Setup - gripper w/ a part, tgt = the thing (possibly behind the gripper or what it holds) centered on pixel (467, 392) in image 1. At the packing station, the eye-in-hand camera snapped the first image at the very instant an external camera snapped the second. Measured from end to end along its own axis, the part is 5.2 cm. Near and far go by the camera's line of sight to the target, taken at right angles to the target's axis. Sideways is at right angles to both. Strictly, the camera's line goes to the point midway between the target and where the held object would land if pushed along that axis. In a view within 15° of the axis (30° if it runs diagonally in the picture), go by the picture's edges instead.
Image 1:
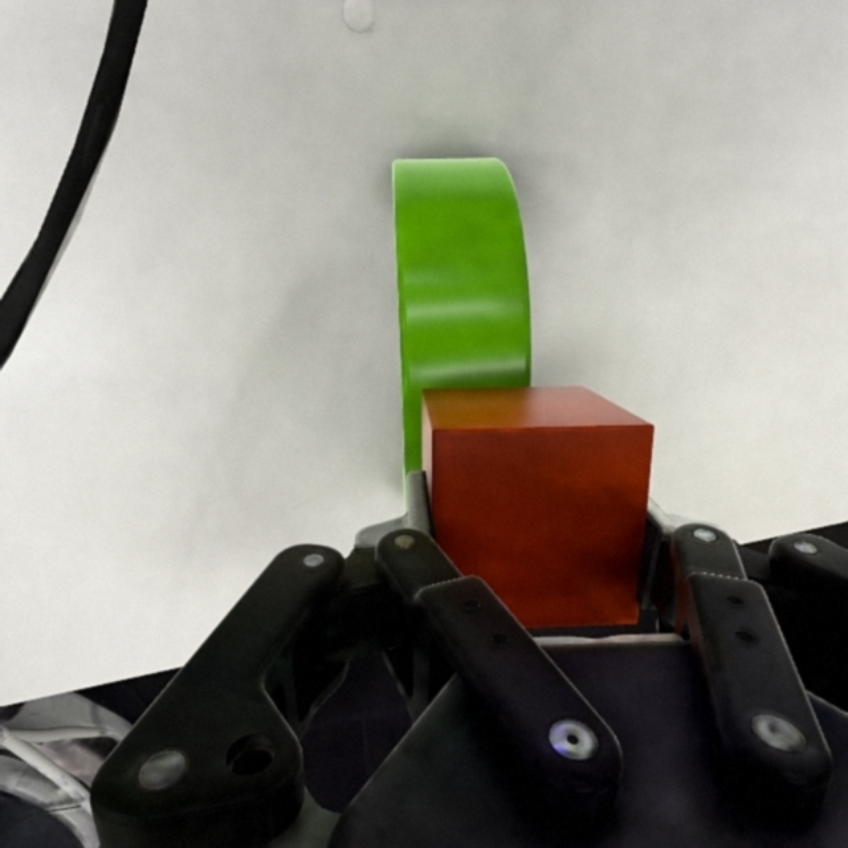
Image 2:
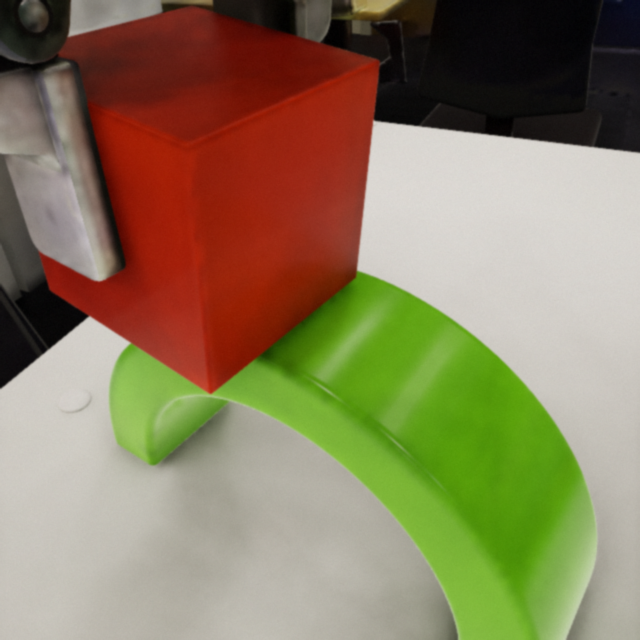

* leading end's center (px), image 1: (501, 464)
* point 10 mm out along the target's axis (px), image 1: (471, 402)
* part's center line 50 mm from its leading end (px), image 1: (538, 528)
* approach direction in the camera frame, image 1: [-0.05, -0.34, 0.94]
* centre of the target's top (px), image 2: (314, 308)
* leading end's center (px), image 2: (208, 284)
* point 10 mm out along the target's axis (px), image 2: (313, 272)
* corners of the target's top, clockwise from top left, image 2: (216, 336), (321, 255), (404, 283), (305, 377)
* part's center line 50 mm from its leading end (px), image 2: (193, 66)
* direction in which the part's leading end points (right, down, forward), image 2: [-0.06, 0.76, 0.65]
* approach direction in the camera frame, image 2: [0.04, 0.80, 0.60]
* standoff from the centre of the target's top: 4.4 mm
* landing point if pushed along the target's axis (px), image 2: (211, 299)
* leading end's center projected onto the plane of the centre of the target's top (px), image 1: (498, 459)
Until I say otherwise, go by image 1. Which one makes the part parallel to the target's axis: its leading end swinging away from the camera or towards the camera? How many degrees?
towards, 6°
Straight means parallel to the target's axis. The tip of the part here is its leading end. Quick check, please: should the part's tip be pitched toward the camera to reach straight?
Yes
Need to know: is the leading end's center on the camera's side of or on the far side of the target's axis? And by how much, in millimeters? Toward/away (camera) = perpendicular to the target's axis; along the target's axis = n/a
far side, 25.3 mm
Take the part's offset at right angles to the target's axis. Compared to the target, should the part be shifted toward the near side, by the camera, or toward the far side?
Toward the near side, 25.3 mm.
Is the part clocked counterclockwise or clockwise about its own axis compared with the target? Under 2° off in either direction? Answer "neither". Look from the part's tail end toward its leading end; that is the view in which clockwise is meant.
neither
